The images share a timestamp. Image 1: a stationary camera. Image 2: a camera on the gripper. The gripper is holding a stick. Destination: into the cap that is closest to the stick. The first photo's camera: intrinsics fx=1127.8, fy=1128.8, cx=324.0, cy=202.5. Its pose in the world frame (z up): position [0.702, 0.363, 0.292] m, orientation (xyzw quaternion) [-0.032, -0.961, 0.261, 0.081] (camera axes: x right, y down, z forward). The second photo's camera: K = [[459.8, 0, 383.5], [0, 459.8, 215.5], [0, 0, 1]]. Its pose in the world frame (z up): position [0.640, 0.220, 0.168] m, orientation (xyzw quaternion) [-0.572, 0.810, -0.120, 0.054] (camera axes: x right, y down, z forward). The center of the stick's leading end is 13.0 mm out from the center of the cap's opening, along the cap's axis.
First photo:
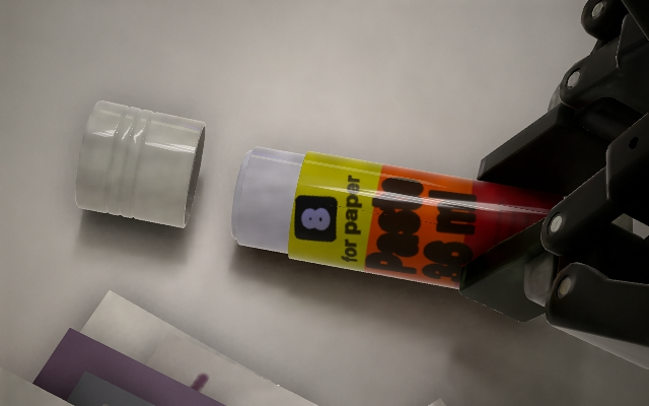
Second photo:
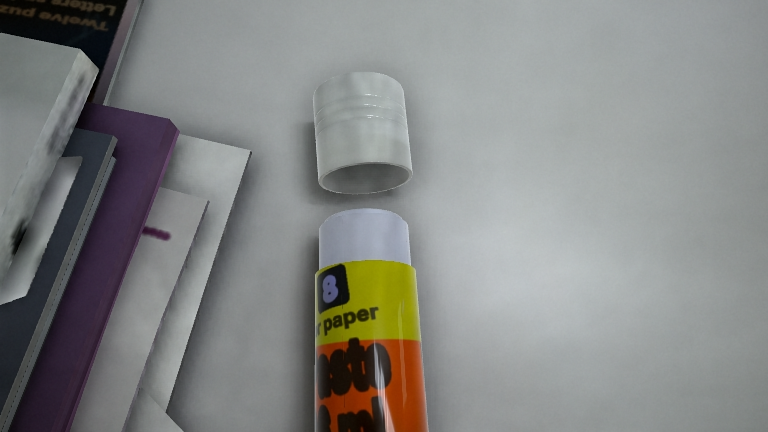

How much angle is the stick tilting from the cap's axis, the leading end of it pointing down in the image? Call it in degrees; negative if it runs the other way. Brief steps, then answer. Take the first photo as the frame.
Leading end at (240, 194)
50 mm back along its center line: (424, 227)
If it were straight, that would be at (422, 230)
The difference has a component of 4.2 px up in the image
At about 3.74 px/mm, that's 4.2 / 3.74 = 1.1 mm
Its rear end leans asin(1.1 / 50) = 1° that way, so its leading end points down in the image
So: 1
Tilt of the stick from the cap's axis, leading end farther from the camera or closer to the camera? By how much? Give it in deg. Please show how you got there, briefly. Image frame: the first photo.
Leading end at (240, 194)
50 mm back along its center line: (424, 227)
If it were straight, that would be at (422, 230)
The difference has a component of 3.1 px closer to the camera
At about 0.49 px/mm, that's 3.1 / 0.49 = 6.3 mm
Its rear end leans asin(6.3 / 50) = 7° that way, so its leading end points farther from the camera
So: 7° farther
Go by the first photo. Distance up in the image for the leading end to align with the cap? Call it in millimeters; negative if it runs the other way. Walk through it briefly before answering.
Leading end at (240, 194), cap at (194, 175)
Gap along the axis ≈ 13.0 mm
Pushed straight in, it lands at (193, 184)
Its miss has a component of 9.7 px down in the image
Scale that way ≈ 3.74 px/mm
Offset = 9.7 / 3.74 = 2.6 mm
So: 2.6
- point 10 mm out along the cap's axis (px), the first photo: (231, 182)
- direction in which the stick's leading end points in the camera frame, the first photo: [-0.98, -0.17, 0.08]
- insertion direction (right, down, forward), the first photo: [-0.98, -0.20, -0.04]
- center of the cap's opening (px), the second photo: (365, 179)
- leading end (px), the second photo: (363, 222)
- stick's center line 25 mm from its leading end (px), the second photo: (366, 304)
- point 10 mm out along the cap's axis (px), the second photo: (368, 211)
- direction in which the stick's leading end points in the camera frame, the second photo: [-0.05, -0.93, 0.37]
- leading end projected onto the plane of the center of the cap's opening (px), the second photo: (360, 182)
